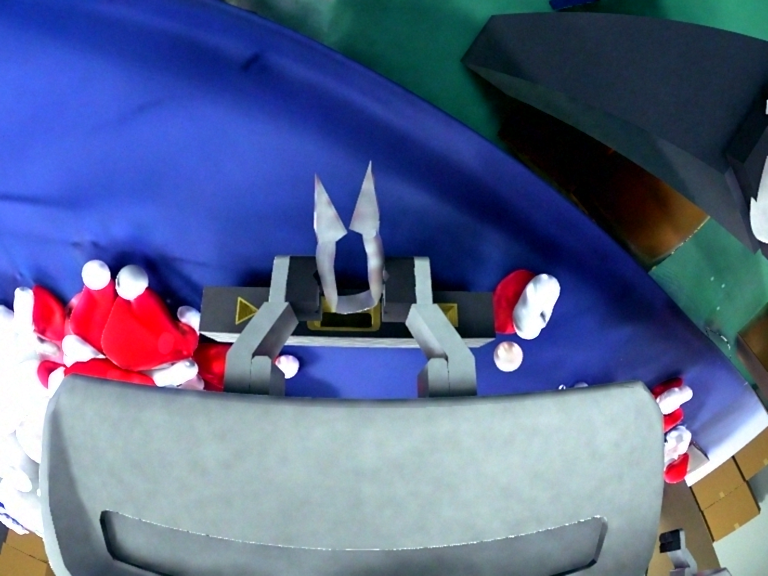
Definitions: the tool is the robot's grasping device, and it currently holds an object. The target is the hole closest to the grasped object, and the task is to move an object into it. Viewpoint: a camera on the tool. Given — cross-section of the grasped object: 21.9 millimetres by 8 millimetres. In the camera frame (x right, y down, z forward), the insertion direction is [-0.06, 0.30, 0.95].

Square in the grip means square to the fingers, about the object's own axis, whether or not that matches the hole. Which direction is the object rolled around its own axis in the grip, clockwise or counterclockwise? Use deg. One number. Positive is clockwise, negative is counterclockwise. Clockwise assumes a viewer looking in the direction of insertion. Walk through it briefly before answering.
Across its leading end, its midline runs from (343, 305) to (365, 302)
Square in the fingers, that would run from (342, 303) to (366, 304)
So it's rolled about 11° counterclockwise
=> -11
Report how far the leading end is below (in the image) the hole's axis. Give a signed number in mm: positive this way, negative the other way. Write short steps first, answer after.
Leading end at (354, 303), hole at (343, 313)
Gap along the axis ≈ 2.2 mm
Pushed straight in, it lands at (354, 305)
Its miss has a component of 8.6 px up in the image
Scale that way ≈ 2.16 px/mm
Offset = 8.6 / 2.16 = 4.0 mm
=> -4.0
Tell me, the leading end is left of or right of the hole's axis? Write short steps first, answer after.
Leading end at (354, 303), hole at (343, 313)
Gap along the axis ≈ 2.2 mm
Pushed straight in, it lands at (354, 305)
Its miss has a component of 10.7 px right
Scale that way ≈ 2.23 px/mm
Offset = 10.7 / 2.23 = 4.8 mm
=> right
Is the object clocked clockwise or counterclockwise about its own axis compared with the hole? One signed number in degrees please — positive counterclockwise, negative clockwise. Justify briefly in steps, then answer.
Across its leading end, its midline runs from (343, 305) to (365, 302)
Matched to the hole, that would run from (342, 303) to (366, 304)
So it's rolled about 11° counterclockwise
=> 11
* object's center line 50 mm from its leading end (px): (350, 261)
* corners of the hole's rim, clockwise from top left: (315, 299), (373, 300), (373, 327), (313, 326)
